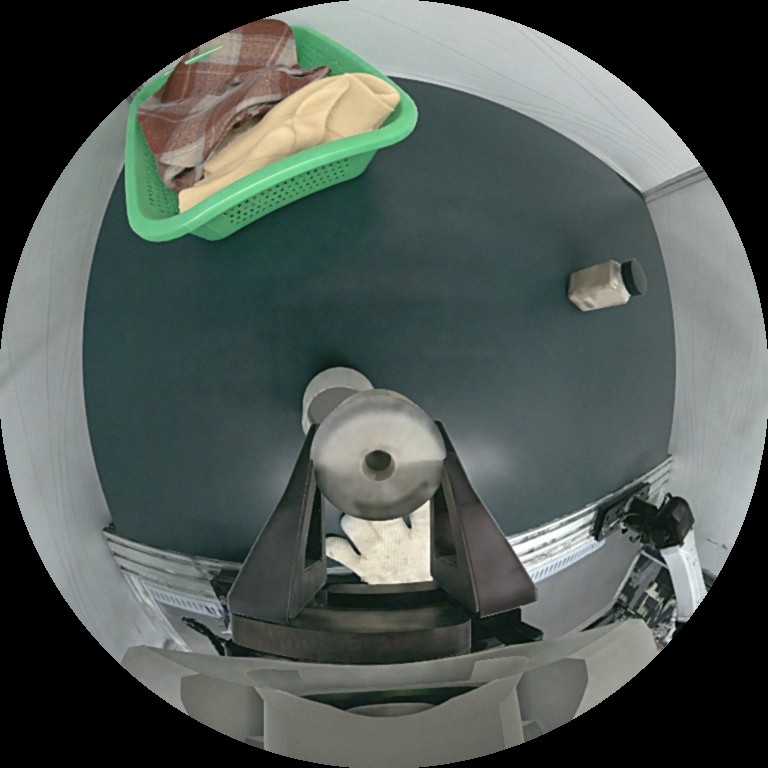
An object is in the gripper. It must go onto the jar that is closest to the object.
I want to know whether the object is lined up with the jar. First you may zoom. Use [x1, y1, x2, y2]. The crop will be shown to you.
[260, 370, 460, 570]
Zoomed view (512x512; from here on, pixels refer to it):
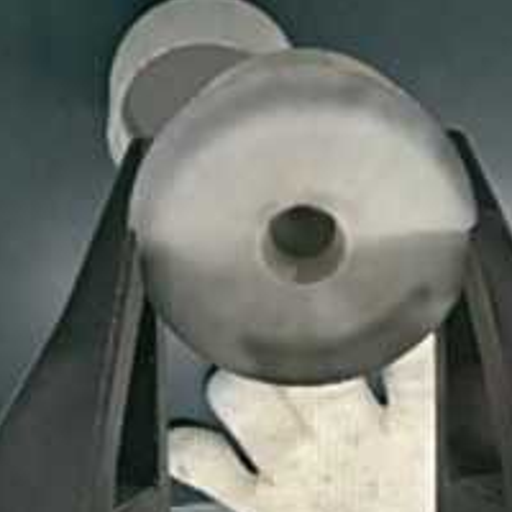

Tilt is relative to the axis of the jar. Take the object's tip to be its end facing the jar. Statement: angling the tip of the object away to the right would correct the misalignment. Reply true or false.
false

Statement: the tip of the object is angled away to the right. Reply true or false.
true

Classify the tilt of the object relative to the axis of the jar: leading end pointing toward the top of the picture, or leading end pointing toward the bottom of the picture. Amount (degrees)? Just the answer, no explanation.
0.7° down

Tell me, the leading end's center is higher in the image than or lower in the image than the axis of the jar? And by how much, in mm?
1.5 mm lower

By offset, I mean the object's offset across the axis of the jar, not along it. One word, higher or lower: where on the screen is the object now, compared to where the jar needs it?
lower
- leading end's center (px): (300,178)
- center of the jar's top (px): (204,136)
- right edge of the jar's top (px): (303,133)
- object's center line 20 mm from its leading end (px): (301,210)
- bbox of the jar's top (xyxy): [107, 37, 302, 228]
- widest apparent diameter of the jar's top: 196 px
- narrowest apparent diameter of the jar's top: 189 px
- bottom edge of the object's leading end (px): (301,296)

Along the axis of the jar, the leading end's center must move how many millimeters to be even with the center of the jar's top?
Hard to tell when looking along the axis: about 19 to 36 mm. A side view would settle it.
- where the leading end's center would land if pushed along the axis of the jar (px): (282,140)
